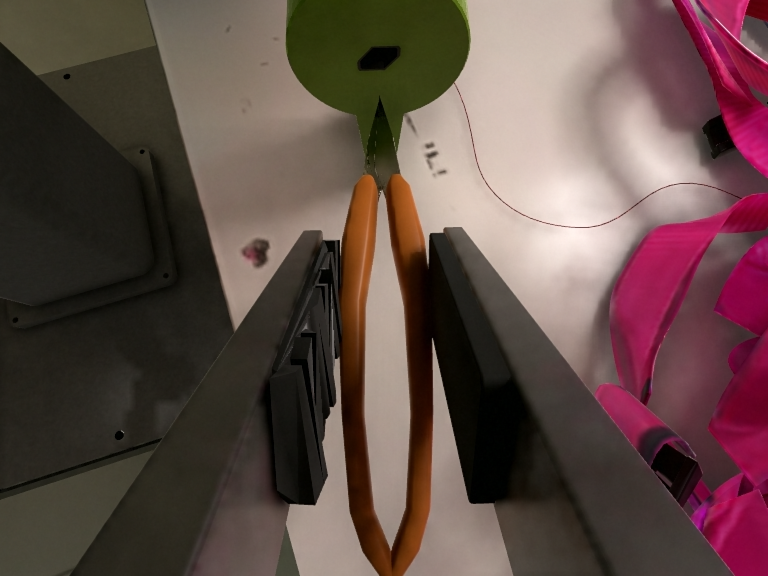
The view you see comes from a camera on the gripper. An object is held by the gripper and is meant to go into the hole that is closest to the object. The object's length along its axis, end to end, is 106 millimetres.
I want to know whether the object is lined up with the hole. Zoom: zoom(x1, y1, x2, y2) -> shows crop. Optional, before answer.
zoom(280, 20, 480, 220)
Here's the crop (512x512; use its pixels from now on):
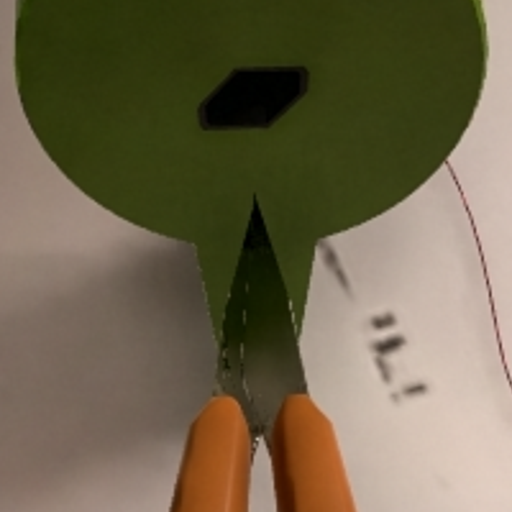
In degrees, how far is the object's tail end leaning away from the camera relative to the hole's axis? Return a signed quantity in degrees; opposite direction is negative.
-6.6
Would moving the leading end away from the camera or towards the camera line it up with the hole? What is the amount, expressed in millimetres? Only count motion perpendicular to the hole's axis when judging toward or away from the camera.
Towards, 8.1 mm
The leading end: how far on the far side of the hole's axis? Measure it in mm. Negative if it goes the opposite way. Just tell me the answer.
8.1
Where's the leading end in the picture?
(254, 200)
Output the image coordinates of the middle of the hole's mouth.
(252, 99)
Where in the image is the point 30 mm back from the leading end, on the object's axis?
(261, 448)
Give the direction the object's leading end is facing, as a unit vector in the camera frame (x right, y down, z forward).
[-0.03, -0.93, 0.37]
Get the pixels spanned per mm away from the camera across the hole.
8.2
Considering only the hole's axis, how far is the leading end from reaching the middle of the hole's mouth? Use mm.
4.8 mm
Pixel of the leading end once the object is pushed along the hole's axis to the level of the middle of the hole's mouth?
(253, 161)
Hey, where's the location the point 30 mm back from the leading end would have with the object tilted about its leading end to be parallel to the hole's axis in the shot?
(263, 467)
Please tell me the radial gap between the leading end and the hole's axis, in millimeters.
8.1 mm
